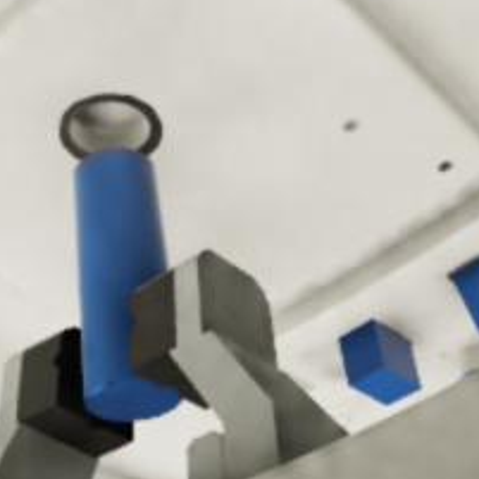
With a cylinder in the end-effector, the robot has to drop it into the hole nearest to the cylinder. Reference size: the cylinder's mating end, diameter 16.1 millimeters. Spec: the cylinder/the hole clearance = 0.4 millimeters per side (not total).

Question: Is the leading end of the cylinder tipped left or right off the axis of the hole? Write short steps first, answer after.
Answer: Leading end at (114,173)
30 mm back along its center line: (127,302)
If it were straight, that would be at (116,297)
The difference has a component of 11.6 px right
At about 5.89 px/mm, that's 11.6 / 5.89 = 2.0 mm
Its back end leans asin(2.0 / 30) = 4° that way, so its leading end points left
Final answer: left

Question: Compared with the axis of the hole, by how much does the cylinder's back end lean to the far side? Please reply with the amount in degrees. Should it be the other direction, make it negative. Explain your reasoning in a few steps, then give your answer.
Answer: Leading end at (114,173)
30 mm back along its center line: (127,302)
If it were straight, that would be at (116,297)
The difference has a component of 5.7 px to the far side
At about 3.34 px/mm, that's 5.7 / 3.34 = 1.7 mm
Its back end leans asin(1.7 / 30) = 3° that way, so its leading end points to the near side
Final answer: +3

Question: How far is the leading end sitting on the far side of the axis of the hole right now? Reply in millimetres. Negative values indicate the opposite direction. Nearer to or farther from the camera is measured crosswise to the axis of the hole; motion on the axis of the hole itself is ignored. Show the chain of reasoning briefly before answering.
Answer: Leading end at (114,173), hole at (110,131)
Gap along the axis ≈ 17.9 mm
Pushed straight in, it lands at (112,111)
Its miss has a component of 19.8 px to the near side
Scale that way ≈ 3.45 px/mm
Offset = 19.8 / 3.45 = 5.7 mm
Final answer: -5.7
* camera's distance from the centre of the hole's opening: 19.6 cm
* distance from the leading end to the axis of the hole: 5.8 mm
